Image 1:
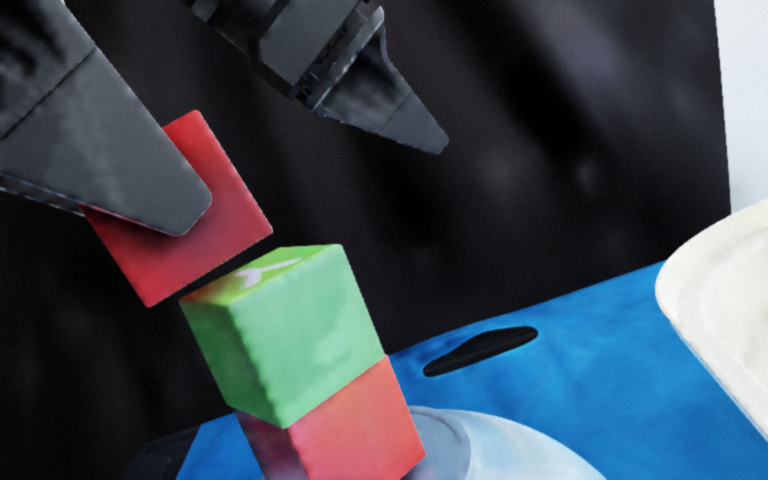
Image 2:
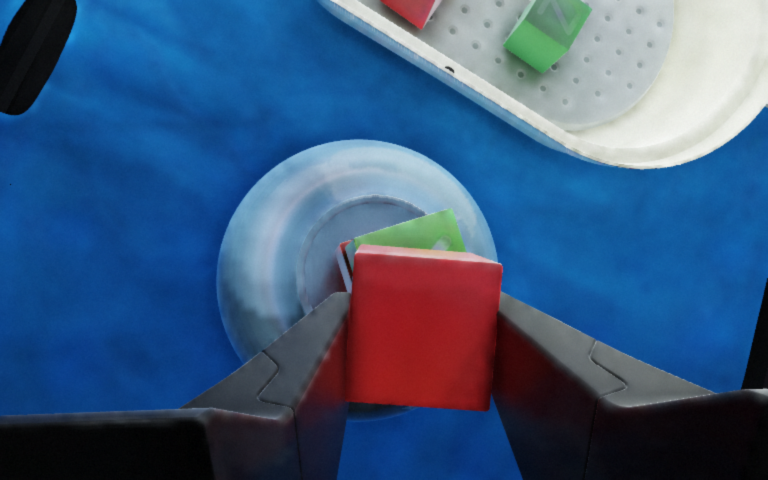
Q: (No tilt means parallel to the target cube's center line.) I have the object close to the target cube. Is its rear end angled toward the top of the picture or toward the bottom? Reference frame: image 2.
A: Bottom
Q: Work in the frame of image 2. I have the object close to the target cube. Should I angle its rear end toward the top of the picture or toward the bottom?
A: Top
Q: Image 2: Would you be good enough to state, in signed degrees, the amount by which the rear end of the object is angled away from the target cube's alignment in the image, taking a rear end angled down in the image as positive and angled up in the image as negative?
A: +8°
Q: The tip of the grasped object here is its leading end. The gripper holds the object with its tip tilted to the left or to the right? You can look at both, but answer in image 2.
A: The tip is tilted to the right.
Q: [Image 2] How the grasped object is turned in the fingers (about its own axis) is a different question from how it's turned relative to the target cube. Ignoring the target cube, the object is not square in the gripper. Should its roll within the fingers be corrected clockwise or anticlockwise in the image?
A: Anticlockwise
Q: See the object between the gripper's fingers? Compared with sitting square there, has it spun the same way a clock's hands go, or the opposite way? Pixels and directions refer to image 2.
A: It has spun the same way as a clock's hands, by 6°.
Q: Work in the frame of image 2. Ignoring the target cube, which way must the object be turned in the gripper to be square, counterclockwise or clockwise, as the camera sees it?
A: It must be turned counterclockwise in the gripper.
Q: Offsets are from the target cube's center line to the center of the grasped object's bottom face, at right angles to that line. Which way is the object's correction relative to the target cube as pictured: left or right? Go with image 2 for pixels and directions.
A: Right
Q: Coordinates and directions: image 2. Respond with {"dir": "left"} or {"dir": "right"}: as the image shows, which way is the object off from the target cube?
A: {"dir": "left"}
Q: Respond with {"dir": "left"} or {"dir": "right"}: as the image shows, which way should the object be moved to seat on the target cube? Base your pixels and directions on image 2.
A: {"dir": "right"}
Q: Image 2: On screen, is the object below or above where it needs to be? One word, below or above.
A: below
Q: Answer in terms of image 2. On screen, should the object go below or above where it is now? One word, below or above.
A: above
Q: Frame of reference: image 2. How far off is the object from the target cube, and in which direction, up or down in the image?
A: 8.2 mm down
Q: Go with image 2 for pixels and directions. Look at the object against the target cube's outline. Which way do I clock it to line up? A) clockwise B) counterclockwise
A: B
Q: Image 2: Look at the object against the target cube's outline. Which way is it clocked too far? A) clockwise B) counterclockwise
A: A
